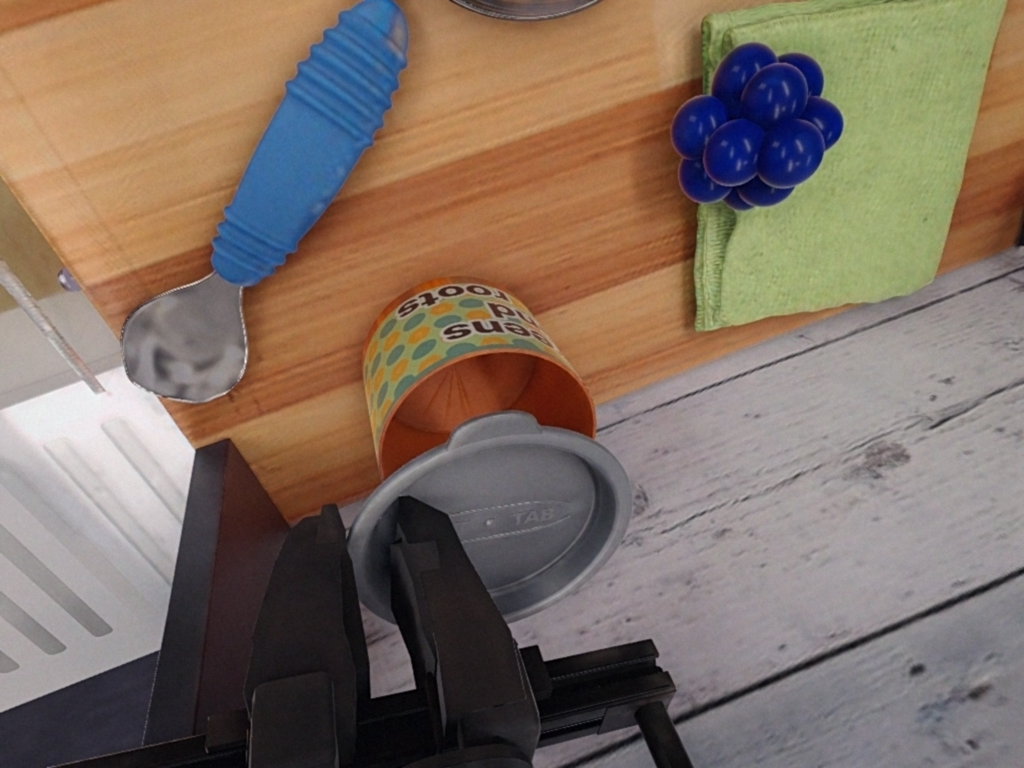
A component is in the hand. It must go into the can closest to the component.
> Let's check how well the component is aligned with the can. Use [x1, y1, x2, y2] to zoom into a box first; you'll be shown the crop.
[100, 208, 660, 768]
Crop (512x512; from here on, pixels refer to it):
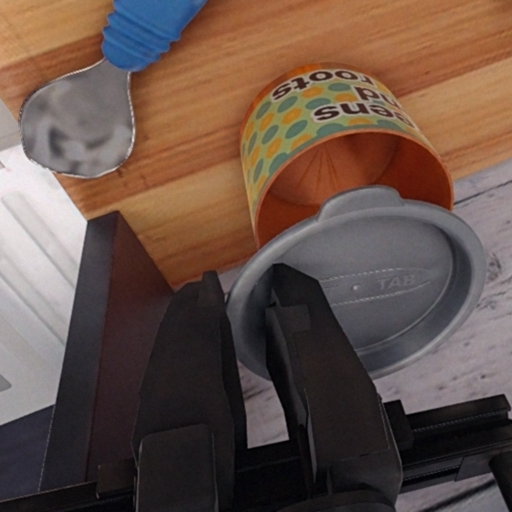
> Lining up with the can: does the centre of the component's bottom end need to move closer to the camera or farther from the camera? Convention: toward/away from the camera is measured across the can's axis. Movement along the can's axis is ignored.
Farther
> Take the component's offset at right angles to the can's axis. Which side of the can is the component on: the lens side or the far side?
the lens side
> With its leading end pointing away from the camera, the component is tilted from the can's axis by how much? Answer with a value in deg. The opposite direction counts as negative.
-5
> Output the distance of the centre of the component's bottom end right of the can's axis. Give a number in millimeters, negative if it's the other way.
-7.1
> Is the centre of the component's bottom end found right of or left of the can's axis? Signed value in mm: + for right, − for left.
-7.1
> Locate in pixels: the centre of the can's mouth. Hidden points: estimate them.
(358, 219)
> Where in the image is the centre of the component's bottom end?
(355, 287)
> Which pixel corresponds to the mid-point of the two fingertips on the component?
(245, 305)
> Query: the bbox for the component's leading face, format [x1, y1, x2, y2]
[247, 205, 455, 355]
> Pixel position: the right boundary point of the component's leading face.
(454, 249)
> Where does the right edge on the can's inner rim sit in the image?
(449, 184)
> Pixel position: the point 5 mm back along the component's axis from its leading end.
(360, 302)
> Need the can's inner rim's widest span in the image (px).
199 px
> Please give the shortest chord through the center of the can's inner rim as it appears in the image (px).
152 px
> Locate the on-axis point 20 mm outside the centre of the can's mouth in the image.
(375, 262)
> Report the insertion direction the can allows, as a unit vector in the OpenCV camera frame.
[-0.27, -0.51, 0.82]
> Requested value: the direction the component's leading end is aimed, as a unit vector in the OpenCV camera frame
[-0.27, -0.58, 0.77]
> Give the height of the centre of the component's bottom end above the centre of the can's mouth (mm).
33.0 mm
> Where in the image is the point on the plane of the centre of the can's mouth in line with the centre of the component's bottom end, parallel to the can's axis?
(329, 211)
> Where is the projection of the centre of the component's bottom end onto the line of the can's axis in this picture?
(388, 294)
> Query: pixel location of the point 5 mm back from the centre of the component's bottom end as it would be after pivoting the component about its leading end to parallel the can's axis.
(360, 301)
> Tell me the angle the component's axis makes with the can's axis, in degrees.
5 deg
